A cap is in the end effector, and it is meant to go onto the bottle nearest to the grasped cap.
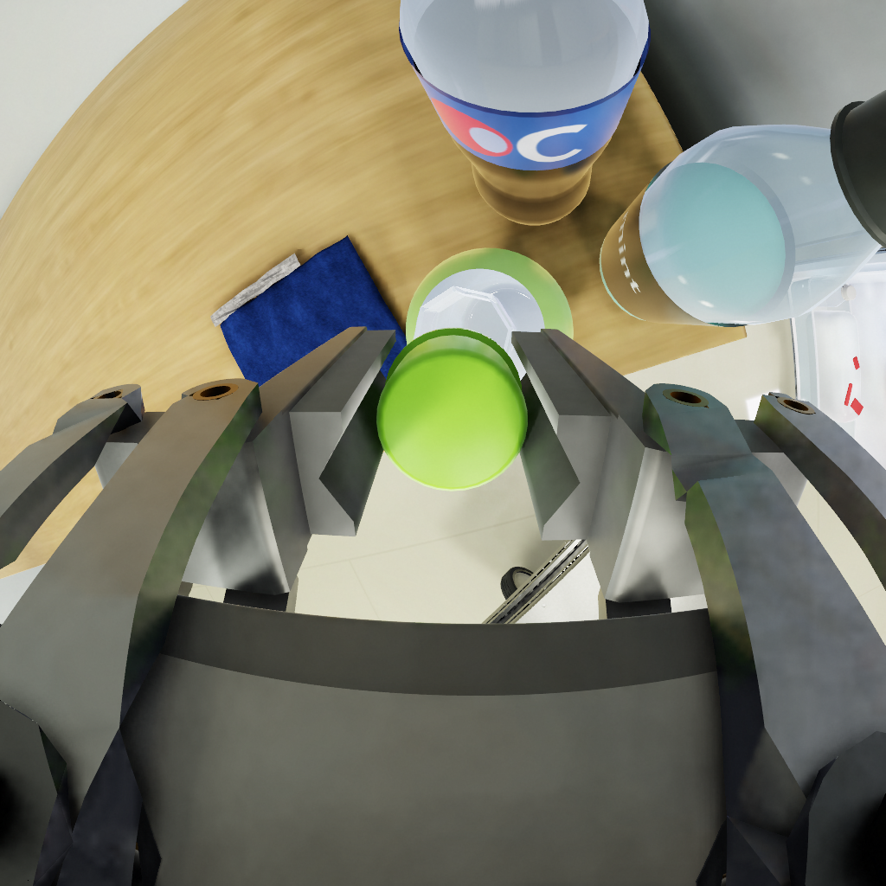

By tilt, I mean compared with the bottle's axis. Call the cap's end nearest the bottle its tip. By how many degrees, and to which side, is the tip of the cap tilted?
9° to the left
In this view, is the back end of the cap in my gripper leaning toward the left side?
No
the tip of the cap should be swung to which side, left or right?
right
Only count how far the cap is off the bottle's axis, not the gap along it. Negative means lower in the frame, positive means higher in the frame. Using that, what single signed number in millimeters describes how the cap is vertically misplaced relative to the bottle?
-13.7 mm
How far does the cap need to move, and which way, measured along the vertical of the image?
13.7 mm toward the top
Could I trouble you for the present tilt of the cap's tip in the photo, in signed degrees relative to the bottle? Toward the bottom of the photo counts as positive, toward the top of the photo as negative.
-5°
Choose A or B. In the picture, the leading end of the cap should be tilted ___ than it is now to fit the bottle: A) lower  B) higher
A
